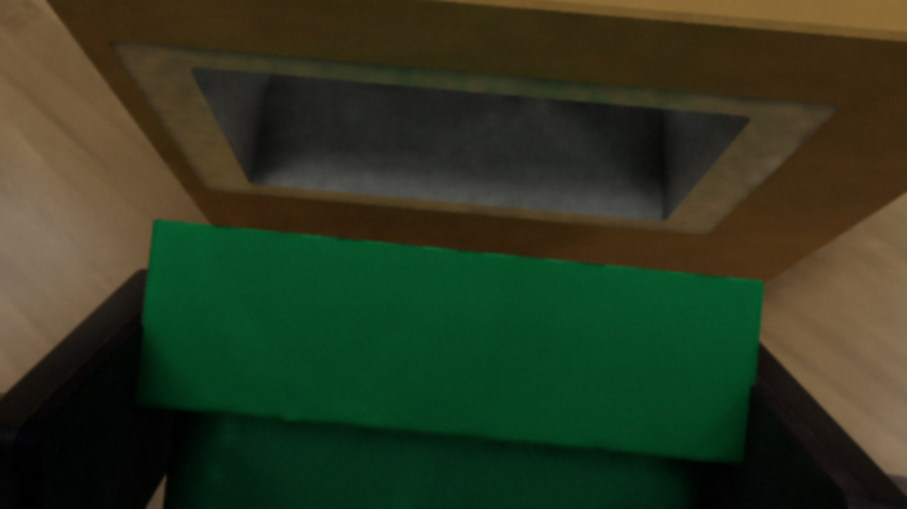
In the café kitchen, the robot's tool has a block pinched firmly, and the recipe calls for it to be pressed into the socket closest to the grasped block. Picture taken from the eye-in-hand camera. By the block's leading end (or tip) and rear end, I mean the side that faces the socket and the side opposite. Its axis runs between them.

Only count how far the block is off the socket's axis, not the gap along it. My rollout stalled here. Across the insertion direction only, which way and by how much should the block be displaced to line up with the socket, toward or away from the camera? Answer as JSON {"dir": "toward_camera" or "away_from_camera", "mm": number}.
{"dir": "away_from_camera", "mm": 2.7}

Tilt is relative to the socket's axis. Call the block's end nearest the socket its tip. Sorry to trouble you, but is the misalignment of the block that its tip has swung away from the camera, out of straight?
No

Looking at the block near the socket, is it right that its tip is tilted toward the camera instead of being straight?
Yes

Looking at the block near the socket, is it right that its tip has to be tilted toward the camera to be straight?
No
